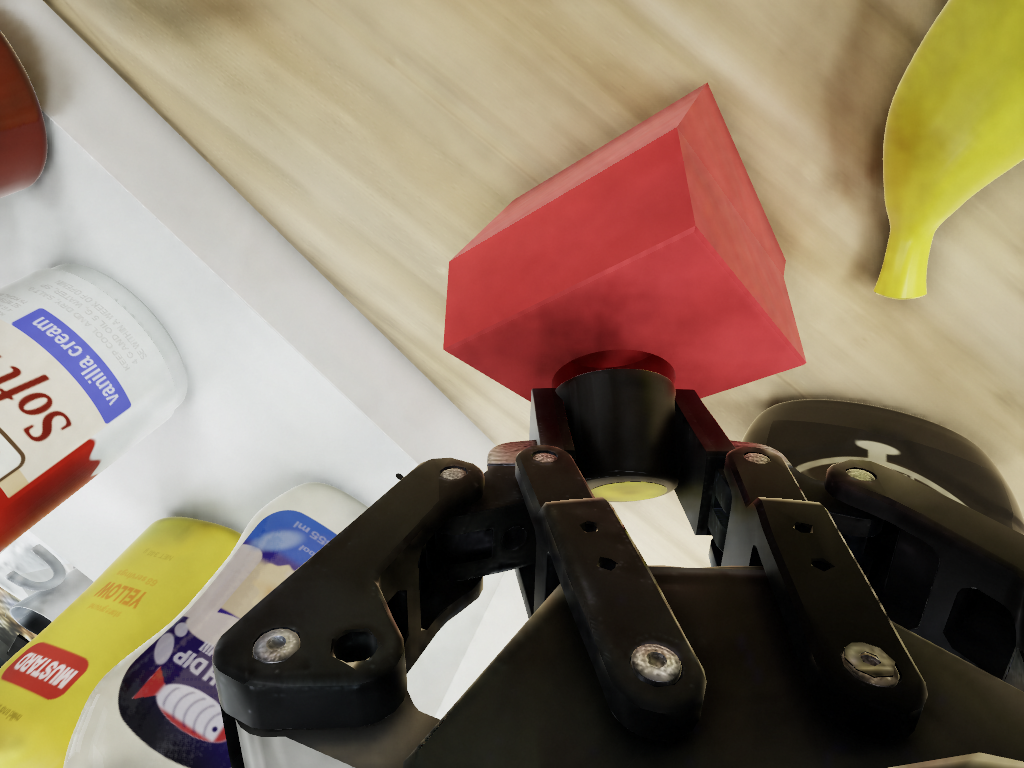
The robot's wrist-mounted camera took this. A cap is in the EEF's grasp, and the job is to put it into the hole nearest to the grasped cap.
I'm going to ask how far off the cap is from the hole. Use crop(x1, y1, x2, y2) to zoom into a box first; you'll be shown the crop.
crop(510, 270, 770, 530)
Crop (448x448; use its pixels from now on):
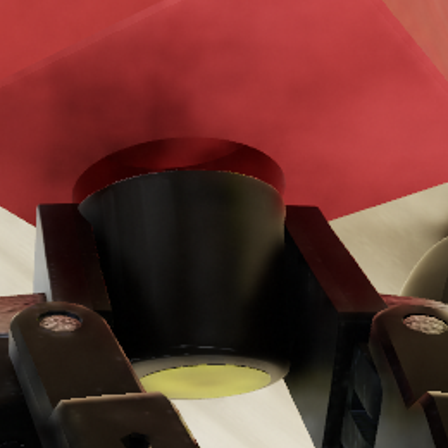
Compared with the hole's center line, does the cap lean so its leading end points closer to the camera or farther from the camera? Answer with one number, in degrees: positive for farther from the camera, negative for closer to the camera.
-6
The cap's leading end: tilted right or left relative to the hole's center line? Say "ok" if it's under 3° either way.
ok
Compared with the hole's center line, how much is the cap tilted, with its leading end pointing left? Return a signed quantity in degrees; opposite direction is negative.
-1
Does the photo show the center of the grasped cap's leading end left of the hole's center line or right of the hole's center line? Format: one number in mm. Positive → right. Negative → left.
-0.1
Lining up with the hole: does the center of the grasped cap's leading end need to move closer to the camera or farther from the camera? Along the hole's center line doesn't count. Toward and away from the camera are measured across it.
Farther
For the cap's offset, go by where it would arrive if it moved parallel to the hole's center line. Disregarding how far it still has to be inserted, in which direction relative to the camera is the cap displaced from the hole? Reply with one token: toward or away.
toward
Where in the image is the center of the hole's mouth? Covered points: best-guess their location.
(177, 194)
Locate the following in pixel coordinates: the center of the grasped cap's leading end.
(178, 212)
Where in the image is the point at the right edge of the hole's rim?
(285, 185)
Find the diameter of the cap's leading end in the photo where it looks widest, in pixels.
210 px
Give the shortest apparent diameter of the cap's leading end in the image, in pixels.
80 px
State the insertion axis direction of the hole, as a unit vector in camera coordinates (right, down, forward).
[0.00, -0.86, 0.50]
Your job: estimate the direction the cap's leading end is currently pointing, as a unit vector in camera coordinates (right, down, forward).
[-0.01, -0.91, 0.40]
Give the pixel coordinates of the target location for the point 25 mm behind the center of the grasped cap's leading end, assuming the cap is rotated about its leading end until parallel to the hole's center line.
(191, 365)
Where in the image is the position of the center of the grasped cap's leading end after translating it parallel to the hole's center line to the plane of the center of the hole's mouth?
(174, 167)
